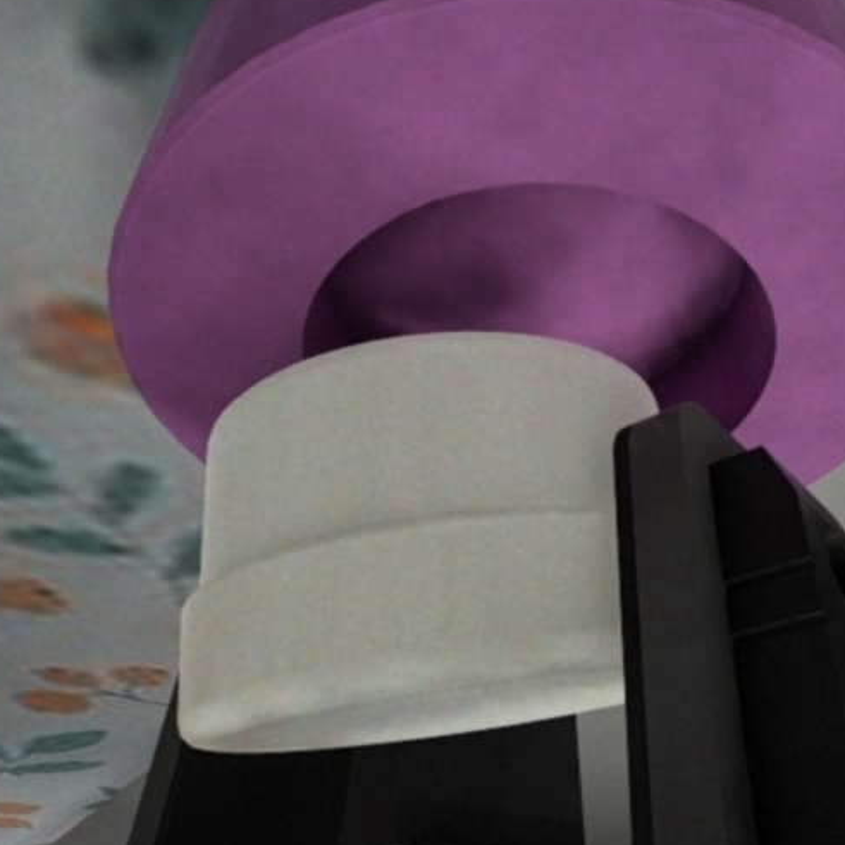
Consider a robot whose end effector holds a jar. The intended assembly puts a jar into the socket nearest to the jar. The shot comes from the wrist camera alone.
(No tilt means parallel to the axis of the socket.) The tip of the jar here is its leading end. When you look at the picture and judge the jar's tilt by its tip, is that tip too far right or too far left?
The tip is too far left.

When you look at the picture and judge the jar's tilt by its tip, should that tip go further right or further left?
The tip should go further right.

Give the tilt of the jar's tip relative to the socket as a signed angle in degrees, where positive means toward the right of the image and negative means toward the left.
-6.4°

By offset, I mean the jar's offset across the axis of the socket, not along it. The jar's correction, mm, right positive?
12.1 mm

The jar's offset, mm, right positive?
-12.1 mm

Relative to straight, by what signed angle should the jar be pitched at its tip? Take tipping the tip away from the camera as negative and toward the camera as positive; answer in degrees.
-13.4°

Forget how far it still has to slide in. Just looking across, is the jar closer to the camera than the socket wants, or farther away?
closer

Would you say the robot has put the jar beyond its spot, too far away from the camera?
No
